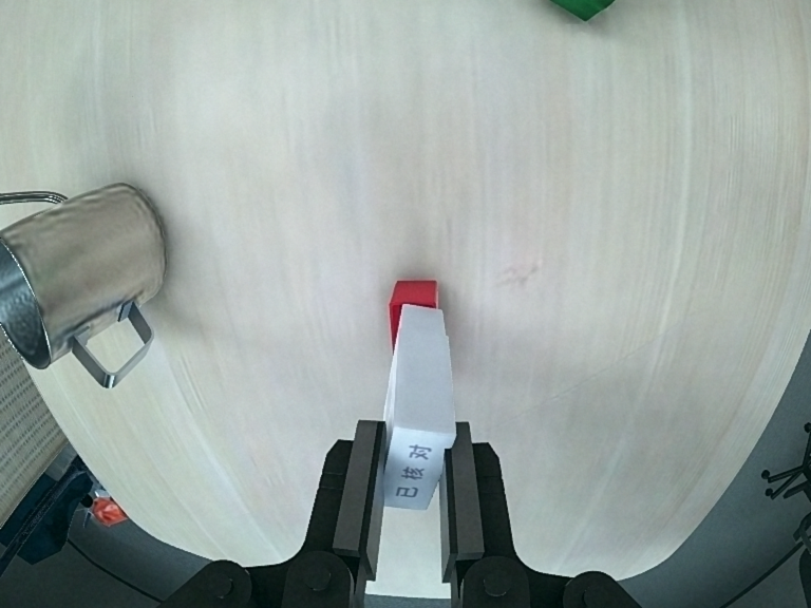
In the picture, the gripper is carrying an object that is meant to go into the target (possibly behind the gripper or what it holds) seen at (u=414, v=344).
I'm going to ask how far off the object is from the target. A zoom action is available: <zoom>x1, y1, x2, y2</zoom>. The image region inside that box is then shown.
<zoom>280, 240, 540, 500</zoom>
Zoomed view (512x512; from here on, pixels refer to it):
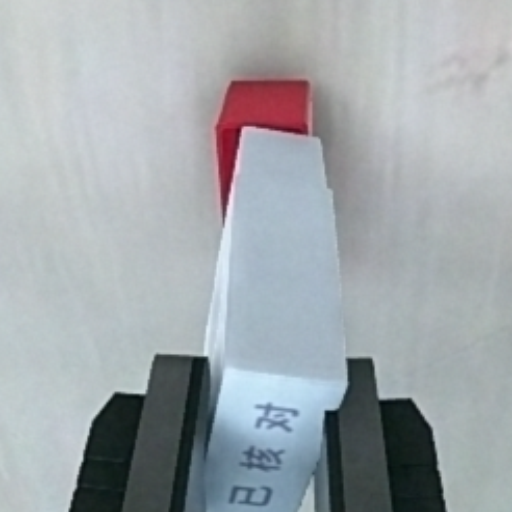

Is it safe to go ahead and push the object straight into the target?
No. Swing the object's back end 4° left, pivoting on its leading end. Roll it 12° counterclockwise, as seen from its back end. Then slide it straight in.

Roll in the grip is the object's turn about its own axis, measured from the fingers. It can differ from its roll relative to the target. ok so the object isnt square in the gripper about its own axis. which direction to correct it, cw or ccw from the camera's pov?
ccw

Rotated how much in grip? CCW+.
-10°

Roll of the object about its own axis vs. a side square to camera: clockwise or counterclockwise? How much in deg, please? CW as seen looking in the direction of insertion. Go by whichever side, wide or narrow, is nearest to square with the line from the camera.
Clockwise, 9°

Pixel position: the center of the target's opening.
(265, 206)

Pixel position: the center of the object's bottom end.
(265, 208)

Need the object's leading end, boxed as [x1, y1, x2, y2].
[215, 125, 321, 281]

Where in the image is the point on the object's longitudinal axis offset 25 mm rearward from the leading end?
(264, 287)

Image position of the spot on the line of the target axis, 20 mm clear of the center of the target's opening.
(256, 267)

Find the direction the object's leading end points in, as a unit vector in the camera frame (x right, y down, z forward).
[0.03, -0.43, 0.90]

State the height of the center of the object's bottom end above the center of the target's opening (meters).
0.0009 m

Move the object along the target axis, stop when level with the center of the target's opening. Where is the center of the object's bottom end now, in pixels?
(266, 206)
